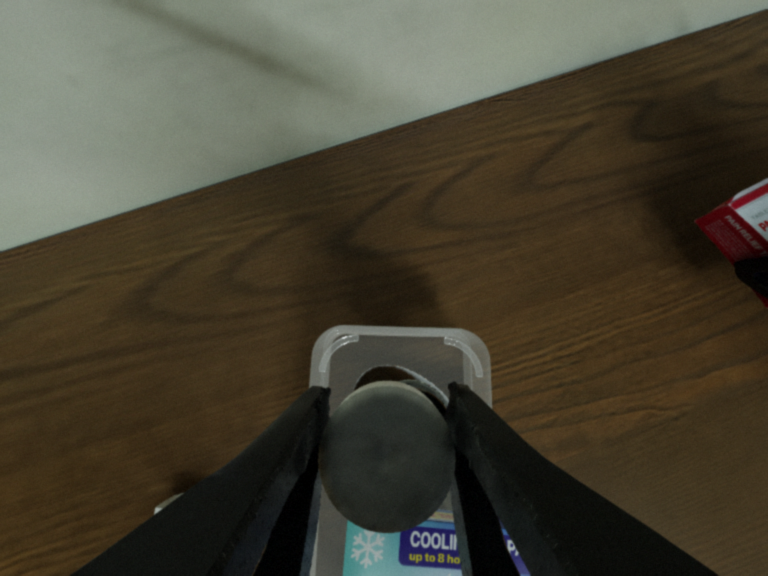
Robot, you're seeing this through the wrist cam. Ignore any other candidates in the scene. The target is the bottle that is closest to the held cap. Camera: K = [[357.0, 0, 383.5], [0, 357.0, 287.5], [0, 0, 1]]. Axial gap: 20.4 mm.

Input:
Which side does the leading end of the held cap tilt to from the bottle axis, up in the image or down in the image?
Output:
Up

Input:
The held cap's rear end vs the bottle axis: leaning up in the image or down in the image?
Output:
Down
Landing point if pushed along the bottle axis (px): [387, 429]
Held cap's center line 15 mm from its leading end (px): [386, 457]
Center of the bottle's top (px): [412, 430]
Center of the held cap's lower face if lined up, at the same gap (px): [418, 443]
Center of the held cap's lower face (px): [387, 441]
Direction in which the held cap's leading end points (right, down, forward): [0.01, 0.19, 0.98]
